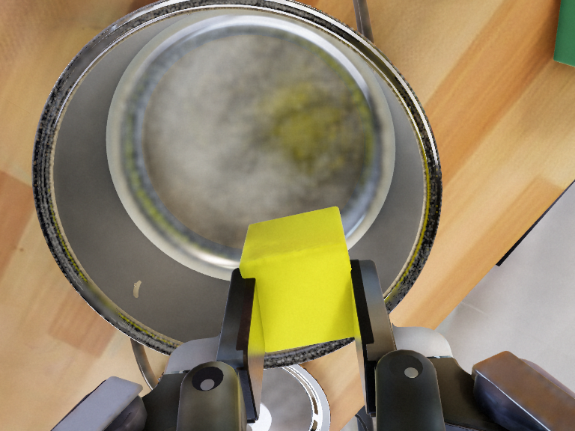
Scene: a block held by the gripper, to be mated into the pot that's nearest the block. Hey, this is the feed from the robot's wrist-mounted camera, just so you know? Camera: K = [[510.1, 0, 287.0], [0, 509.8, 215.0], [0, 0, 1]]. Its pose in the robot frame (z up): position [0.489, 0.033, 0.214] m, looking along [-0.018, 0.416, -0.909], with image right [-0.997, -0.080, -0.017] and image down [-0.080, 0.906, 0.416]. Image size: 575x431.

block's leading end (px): (302, 254)
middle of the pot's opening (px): (238, 208)
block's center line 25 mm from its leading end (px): (303, 294)
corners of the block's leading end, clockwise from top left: (247, 223), (338, 204), (355, 284), (270, 301)
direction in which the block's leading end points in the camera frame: [0.02, -0.37, 0.93]
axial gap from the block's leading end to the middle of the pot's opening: 3.4 mm
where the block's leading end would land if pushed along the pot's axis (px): (302, 249)
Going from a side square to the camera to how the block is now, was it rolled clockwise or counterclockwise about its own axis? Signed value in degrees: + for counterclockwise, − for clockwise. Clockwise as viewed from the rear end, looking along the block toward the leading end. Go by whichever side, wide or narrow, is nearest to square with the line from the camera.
12
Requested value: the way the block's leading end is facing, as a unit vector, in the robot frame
[-0.01, 0.05, -1.00]
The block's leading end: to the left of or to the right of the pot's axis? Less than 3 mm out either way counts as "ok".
right
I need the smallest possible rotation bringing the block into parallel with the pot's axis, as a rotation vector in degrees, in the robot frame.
[-3, 0, 0]
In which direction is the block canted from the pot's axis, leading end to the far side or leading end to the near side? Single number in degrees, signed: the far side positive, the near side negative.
3
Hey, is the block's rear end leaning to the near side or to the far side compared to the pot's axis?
near side
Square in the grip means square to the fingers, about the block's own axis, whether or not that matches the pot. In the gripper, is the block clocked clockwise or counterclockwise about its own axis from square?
counterclockwise
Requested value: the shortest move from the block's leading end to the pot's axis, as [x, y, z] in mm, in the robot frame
[21.9, -13.0, 0.0]
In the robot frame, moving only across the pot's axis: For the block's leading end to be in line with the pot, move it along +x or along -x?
+x
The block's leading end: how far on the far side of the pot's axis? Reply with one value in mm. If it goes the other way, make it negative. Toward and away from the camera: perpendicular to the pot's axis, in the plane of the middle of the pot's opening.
12.4
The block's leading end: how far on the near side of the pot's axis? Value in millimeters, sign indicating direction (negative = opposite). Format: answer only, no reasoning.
-12.4
